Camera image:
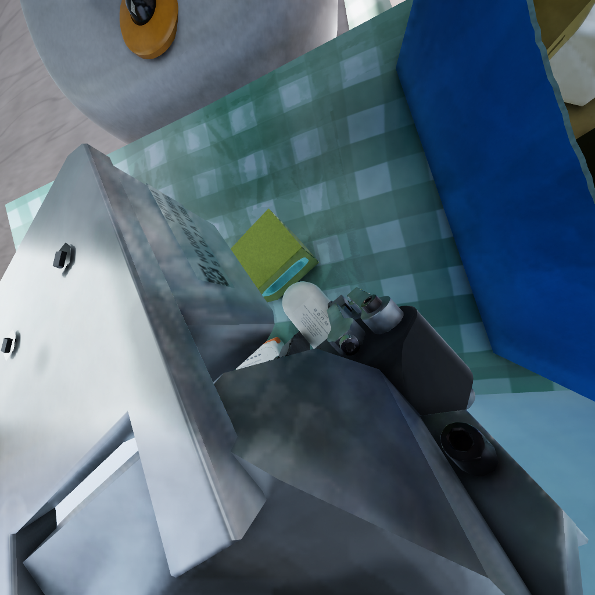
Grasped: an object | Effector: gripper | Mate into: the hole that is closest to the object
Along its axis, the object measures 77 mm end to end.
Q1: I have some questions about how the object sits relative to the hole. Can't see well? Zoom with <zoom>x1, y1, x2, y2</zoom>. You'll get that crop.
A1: <zoom>250, 240, 380, 370</zoom>
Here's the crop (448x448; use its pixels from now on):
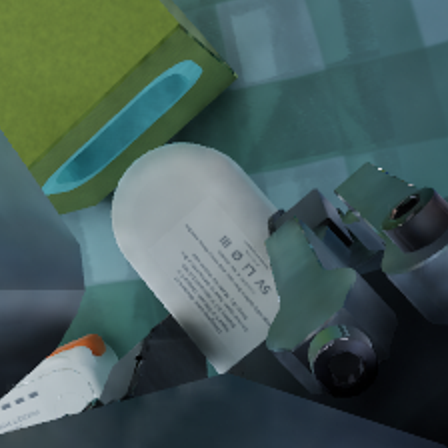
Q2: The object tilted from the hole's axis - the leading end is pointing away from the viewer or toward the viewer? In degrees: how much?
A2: Away, 5°
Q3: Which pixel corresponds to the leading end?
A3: (142, 162)
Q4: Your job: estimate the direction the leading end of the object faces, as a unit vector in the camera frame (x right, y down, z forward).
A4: [-0.63, -0.76, 0.17]
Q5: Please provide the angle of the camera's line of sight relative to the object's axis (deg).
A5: 77°
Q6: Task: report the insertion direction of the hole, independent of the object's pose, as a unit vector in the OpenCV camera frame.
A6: [-0.64, -0.76, 0.09]
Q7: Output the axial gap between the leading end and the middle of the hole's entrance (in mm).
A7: 9.3 mm
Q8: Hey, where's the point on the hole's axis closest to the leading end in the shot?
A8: (146, 157)
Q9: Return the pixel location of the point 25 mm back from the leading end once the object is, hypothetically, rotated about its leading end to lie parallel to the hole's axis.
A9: (202, 233)
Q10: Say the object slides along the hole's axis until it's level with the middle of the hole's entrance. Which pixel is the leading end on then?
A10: (120, 135)
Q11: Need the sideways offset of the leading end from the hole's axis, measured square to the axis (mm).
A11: 2.4 mm
